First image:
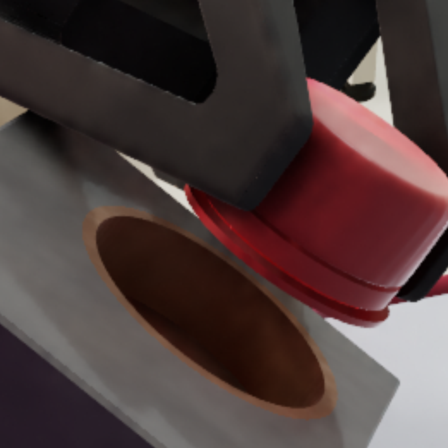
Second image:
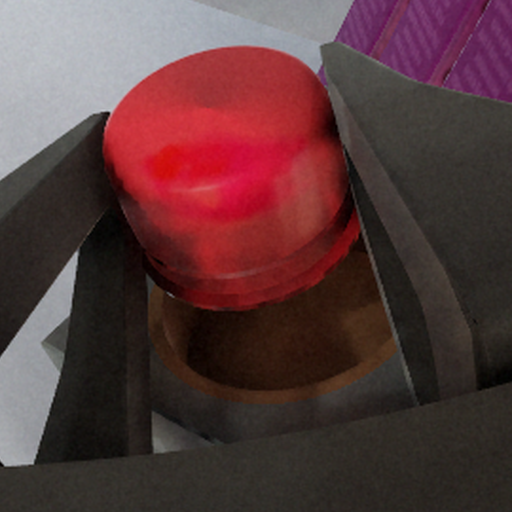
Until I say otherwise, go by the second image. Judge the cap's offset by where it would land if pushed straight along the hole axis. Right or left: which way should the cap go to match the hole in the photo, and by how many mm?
Right, 2 mm
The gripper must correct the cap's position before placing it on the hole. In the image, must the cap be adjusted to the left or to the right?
To the right
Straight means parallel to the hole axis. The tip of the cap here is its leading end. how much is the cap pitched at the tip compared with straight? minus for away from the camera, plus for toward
-4°
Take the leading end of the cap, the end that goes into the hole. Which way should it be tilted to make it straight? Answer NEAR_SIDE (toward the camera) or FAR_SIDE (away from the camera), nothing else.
NEAR_SIDE
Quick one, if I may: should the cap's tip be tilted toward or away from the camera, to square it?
Toward
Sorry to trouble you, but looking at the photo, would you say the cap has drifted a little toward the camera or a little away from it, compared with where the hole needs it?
away
